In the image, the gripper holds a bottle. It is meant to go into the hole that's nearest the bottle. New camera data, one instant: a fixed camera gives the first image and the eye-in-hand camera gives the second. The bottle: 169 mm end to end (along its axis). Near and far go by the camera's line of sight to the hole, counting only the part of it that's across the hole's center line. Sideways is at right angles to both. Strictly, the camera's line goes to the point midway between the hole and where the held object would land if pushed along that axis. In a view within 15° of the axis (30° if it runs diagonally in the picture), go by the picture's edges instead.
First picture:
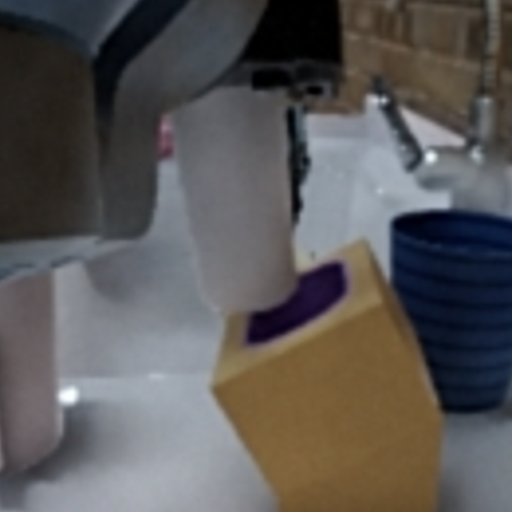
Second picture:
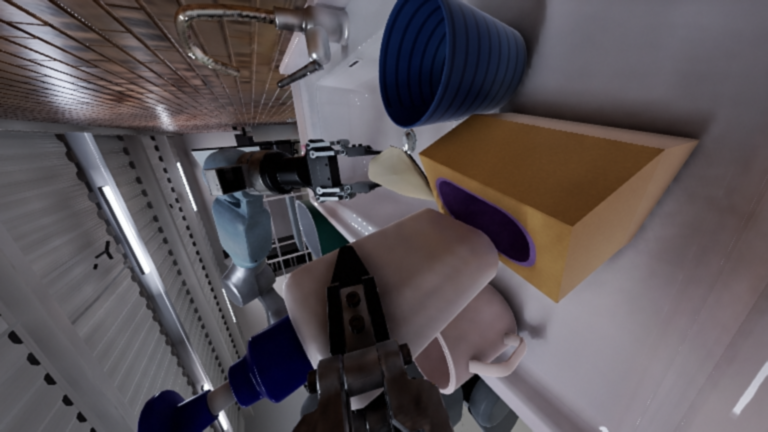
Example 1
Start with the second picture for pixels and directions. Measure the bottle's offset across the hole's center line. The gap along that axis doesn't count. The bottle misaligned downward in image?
Yes
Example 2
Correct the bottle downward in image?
No
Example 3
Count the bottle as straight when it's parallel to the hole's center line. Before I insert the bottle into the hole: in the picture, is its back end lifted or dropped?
Lifted
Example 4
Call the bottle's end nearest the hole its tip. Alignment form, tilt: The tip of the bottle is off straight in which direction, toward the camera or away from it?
The tip is off straight by 24° away from the camera.
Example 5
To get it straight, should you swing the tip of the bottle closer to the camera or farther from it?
closer
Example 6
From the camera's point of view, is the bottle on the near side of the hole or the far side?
The far side.
